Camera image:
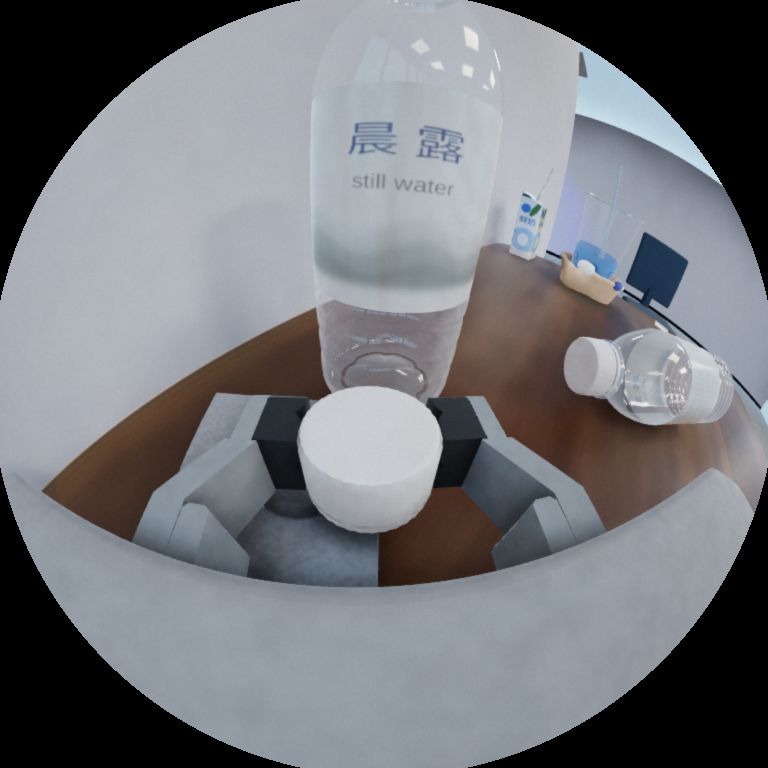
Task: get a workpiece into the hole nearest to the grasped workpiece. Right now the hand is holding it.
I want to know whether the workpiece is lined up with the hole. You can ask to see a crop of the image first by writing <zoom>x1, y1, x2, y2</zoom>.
<zoom>120, 270, 520, 670</zoom>
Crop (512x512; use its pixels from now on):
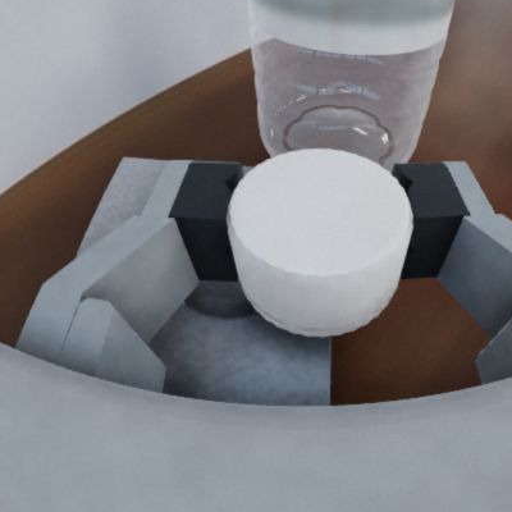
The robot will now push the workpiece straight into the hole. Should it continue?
No. Swing the workpiece's upper end 2° left and 10° toward the camera, pivoting on its leading end. Shift the workpiece 18.2 mm left and 12.5 mm away from the camera. Then guide it straight in.
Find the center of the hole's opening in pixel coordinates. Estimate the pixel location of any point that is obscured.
(228, 252)
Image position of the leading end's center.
(319, 266)
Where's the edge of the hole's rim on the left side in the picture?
(163, 263)
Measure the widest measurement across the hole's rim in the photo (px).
135 px
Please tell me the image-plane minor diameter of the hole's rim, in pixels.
119 px
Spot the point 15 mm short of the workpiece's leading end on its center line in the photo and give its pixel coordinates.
(319, 213)
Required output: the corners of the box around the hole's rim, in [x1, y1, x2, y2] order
[164, 197, 297, 318]
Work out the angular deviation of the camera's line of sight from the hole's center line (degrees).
30°
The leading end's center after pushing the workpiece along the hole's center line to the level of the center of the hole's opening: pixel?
(318, 284)
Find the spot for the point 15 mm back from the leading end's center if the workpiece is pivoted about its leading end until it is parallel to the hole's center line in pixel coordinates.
(320, 225)
